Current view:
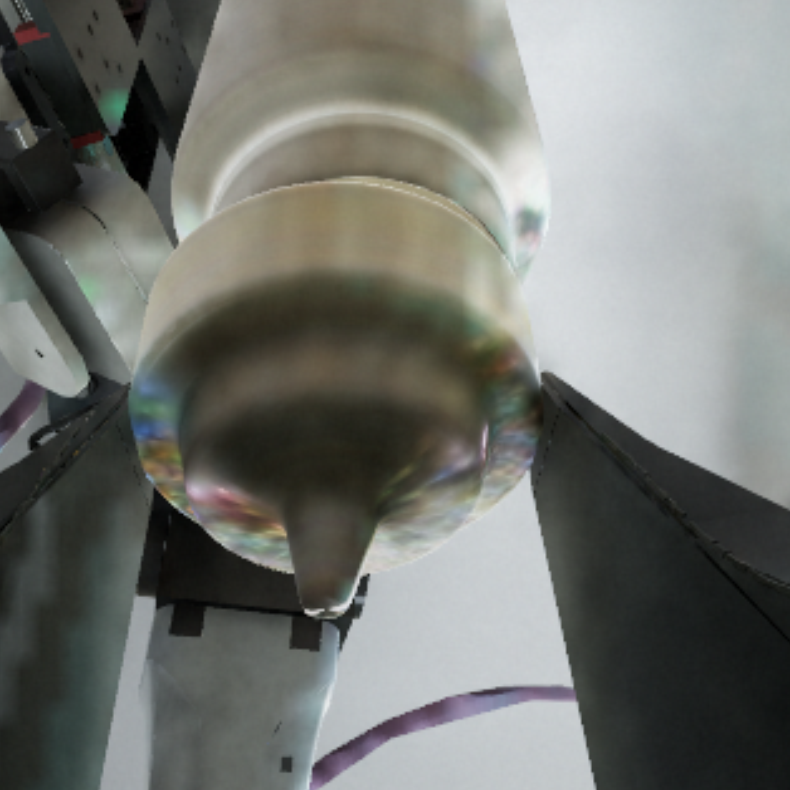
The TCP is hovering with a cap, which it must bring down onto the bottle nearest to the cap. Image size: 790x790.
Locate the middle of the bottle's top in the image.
(360, 305)

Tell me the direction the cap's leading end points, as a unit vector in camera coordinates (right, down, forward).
[-0.04, -0.63, 0.78]

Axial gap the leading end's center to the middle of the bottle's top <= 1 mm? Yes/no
No

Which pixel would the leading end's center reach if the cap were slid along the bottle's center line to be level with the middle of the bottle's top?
(341, 293)

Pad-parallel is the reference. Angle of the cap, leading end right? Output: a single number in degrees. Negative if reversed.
0

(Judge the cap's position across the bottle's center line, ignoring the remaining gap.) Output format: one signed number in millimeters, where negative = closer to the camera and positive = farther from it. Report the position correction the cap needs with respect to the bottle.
3

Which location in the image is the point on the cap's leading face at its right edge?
(526, 339)

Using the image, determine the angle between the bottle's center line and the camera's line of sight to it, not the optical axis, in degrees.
40°

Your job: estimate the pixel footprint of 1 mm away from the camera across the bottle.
4.6

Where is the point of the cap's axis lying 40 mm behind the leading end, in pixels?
(337, 555)

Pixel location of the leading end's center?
(339, 337)

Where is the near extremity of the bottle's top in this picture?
(365, 170)

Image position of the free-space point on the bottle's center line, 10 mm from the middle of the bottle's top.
(360, 346)

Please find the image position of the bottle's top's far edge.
(356, 416)

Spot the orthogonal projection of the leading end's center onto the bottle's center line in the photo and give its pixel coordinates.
(360, 350)

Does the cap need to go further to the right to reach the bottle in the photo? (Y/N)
Y

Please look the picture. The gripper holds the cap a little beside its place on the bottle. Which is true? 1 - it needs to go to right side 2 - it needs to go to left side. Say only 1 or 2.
1

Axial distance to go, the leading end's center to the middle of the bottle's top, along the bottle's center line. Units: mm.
11 mm
